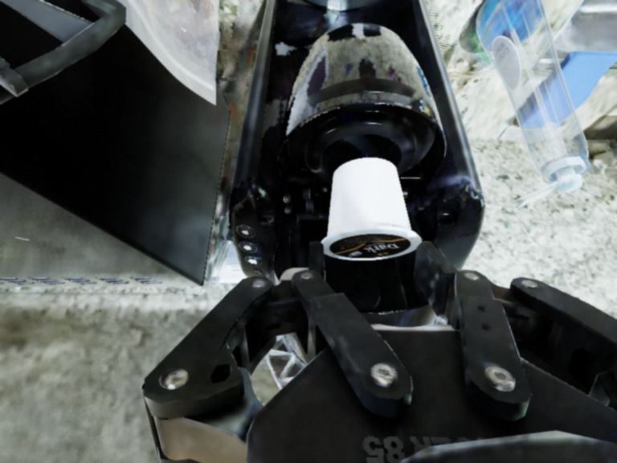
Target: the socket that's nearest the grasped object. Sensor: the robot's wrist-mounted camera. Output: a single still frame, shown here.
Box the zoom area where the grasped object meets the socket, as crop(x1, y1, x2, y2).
crop(250, 50, 470, 270)
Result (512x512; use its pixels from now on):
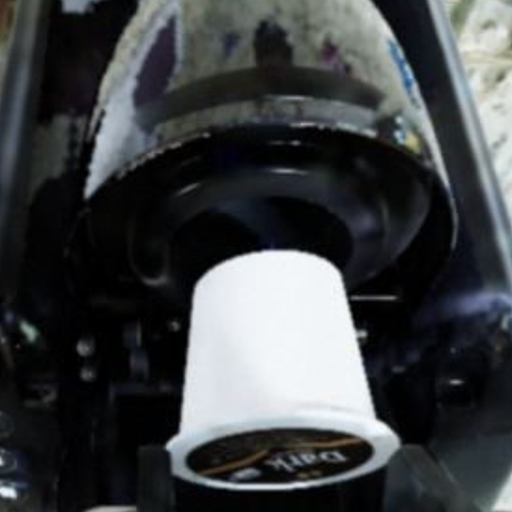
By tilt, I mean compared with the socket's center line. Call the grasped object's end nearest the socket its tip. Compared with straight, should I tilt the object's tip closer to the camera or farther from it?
Farther from the camera.
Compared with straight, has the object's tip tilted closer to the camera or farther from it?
Closer to the camera.
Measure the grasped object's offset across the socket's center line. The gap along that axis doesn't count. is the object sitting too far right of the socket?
yes
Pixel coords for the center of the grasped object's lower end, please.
[266, 292]
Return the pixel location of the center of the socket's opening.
[255, 259]
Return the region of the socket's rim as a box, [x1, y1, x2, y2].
[163, 196, 352, 309]
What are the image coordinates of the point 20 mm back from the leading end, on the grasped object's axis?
[271, 366]
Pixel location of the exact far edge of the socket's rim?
[259, 308]
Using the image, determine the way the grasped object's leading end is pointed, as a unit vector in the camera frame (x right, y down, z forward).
[0.00, -0.94, 0.35]
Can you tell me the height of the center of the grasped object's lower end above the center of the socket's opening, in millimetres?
9.8
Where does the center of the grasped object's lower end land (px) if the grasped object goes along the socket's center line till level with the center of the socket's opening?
[264, 259]
